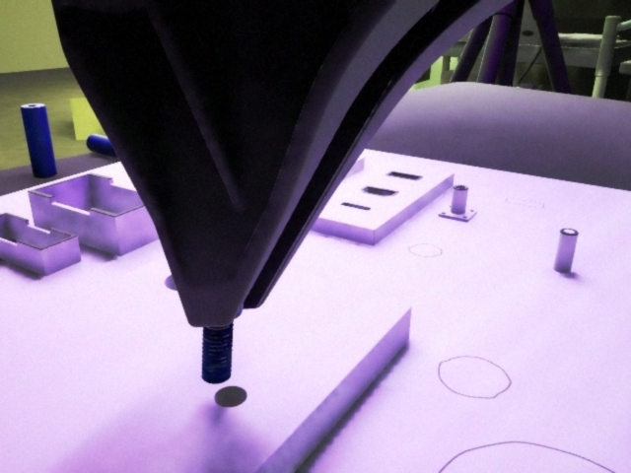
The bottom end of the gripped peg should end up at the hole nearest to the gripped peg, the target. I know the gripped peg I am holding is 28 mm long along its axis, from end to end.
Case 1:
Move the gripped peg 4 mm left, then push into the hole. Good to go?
Not yet. That move goes the wrong way. Tilt the gripped peg's back end 5° left and 2° toward the camera, pivoting on its bottom. Shift the gripped peg 4 mm right. Then guide it straight in.

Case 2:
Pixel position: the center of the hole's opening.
(230, 396)

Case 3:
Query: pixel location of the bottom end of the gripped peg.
(216, 376)

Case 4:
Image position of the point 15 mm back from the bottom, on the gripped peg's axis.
(218, 327)

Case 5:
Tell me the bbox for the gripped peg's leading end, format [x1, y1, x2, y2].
[201, 368, 231, 384]

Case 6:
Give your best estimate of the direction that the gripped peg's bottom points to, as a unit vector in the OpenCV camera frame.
[-0.09, 0.93, 0.34]

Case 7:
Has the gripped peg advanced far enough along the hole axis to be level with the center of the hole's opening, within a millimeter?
no

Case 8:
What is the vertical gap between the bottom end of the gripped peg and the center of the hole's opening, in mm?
7 mm

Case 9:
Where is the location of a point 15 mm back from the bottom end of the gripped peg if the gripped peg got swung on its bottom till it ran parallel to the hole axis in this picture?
(213, 329)

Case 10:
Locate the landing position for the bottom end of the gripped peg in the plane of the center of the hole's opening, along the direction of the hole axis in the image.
(217, 397)

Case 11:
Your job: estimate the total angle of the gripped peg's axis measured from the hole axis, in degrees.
5°
